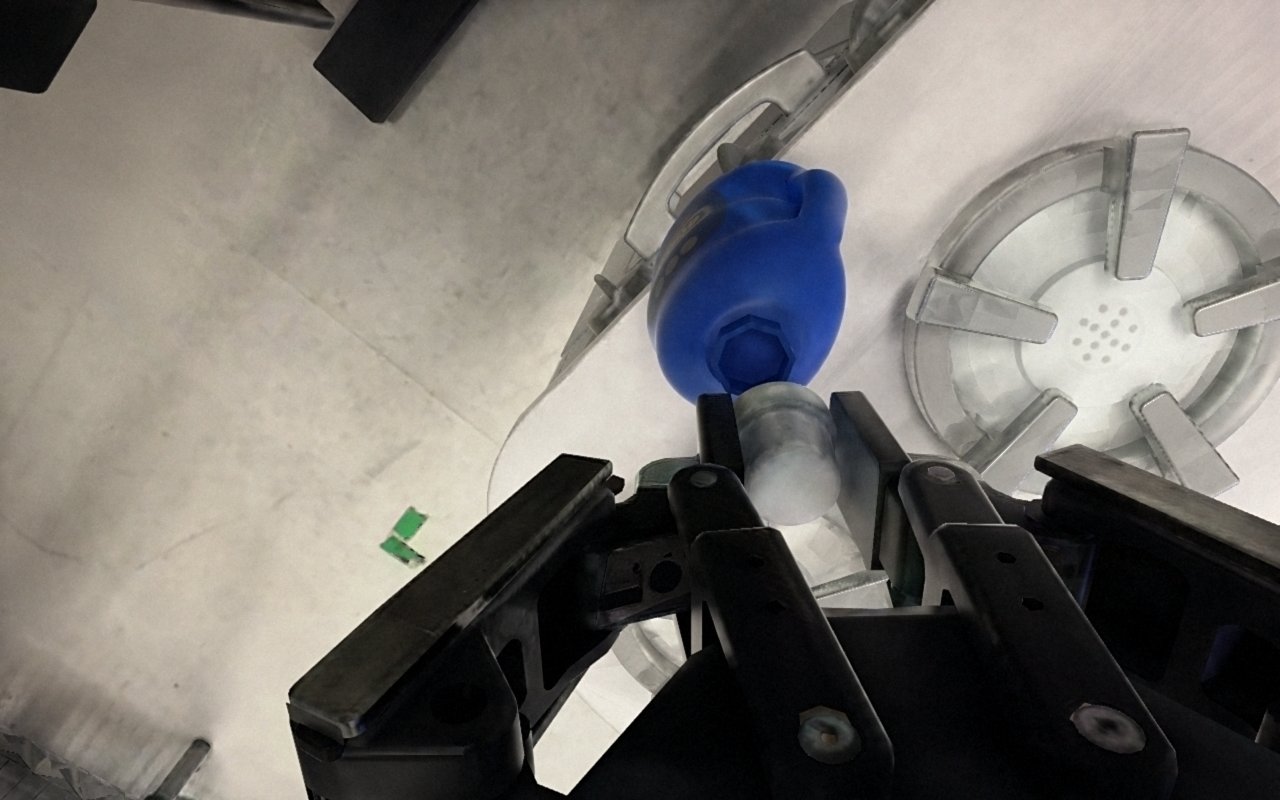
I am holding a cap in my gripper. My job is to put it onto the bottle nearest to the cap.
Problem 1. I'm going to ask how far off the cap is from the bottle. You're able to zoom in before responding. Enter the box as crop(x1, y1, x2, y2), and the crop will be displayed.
crop(650, 250, 900, 500)
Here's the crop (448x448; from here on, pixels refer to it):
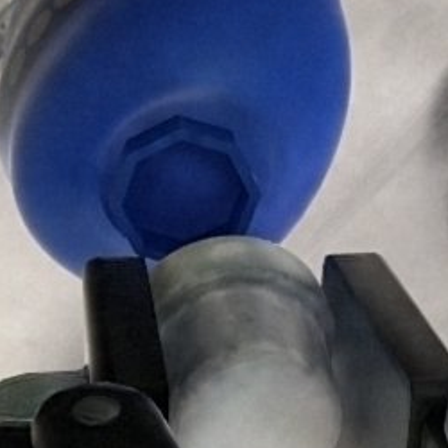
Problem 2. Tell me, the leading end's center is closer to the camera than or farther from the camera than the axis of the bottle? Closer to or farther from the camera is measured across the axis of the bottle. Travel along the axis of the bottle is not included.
Farther
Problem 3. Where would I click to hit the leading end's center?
(225, 321)
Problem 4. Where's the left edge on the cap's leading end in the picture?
(127, 341)
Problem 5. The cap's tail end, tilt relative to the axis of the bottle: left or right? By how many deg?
Right, 3 deg
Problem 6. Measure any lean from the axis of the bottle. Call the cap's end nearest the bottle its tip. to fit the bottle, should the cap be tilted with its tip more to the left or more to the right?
right
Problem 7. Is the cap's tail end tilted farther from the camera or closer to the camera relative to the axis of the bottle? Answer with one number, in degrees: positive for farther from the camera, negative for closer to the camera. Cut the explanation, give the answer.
6
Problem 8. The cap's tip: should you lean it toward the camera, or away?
away
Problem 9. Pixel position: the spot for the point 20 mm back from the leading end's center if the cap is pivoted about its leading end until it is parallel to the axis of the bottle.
(241, 396)
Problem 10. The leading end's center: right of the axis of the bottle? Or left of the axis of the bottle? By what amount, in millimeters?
Right, 2.1 mm
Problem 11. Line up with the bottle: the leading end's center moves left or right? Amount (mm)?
Left, 2.1 mm
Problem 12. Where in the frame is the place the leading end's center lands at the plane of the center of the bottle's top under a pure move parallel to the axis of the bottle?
(215, 275)
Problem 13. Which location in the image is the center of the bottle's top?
(185, 201)
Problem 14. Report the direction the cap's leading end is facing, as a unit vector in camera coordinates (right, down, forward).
[0.00, -0.47, 0.88]
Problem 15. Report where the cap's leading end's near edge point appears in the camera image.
(209, 234)
